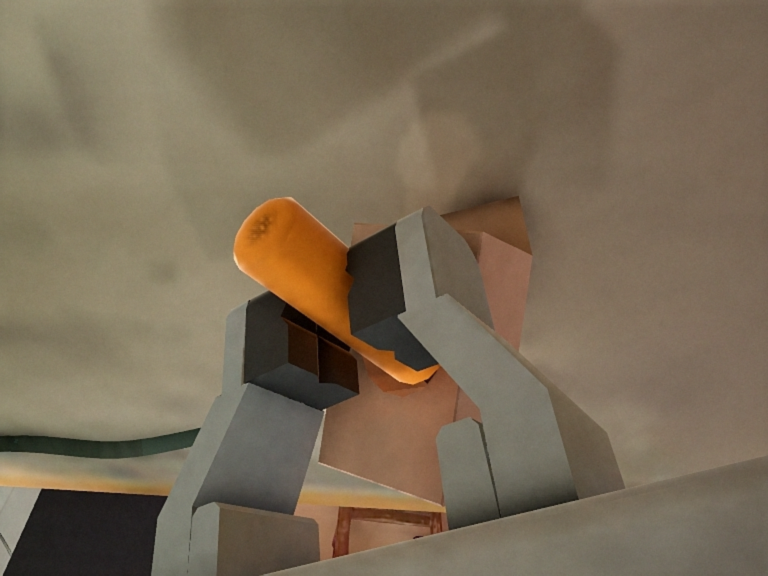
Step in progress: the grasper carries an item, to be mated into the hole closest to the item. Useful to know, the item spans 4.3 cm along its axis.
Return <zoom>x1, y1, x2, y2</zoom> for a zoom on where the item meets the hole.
<zoom>210, 150, 590, 530</zoom>
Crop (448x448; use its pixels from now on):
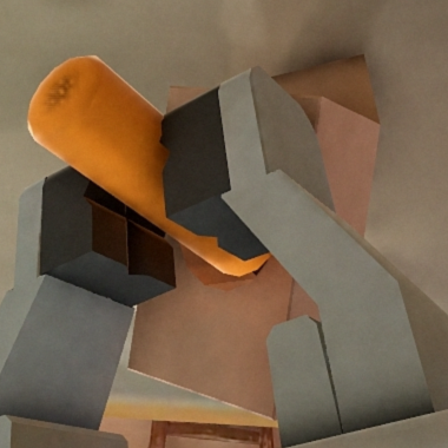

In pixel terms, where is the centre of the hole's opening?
(223, 237)

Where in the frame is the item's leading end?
(249, 242)

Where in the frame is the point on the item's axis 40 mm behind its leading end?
(76, 106)

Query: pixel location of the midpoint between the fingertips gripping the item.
(161, 140)

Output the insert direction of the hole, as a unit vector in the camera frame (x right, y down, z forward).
[0.51, 0.09, 0.86]

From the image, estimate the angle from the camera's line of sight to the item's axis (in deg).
43°

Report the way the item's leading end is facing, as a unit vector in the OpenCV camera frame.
[0.58, 0.50, 0.64]

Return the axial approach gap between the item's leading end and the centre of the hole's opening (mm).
3 mm

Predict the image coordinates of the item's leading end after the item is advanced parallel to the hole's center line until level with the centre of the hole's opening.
(256, 242)

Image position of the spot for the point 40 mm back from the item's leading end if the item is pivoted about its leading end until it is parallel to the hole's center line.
(88, 246)

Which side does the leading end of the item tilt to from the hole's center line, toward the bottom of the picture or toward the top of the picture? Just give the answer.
down

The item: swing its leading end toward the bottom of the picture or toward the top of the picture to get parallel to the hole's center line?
up

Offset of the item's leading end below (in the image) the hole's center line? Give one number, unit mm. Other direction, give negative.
1

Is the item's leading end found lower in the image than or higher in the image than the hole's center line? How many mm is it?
lower, 1 mm

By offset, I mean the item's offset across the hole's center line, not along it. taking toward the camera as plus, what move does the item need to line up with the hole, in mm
-6 mm

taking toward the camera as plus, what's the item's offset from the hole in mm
+6 mm

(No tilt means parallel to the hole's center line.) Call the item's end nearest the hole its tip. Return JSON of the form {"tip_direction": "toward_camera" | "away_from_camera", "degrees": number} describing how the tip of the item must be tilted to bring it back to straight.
{"tip_direction": "away_from_camera", "degrees": 9}

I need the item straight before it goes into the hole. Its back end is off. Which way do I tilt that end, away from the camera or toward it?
Toward the camera.
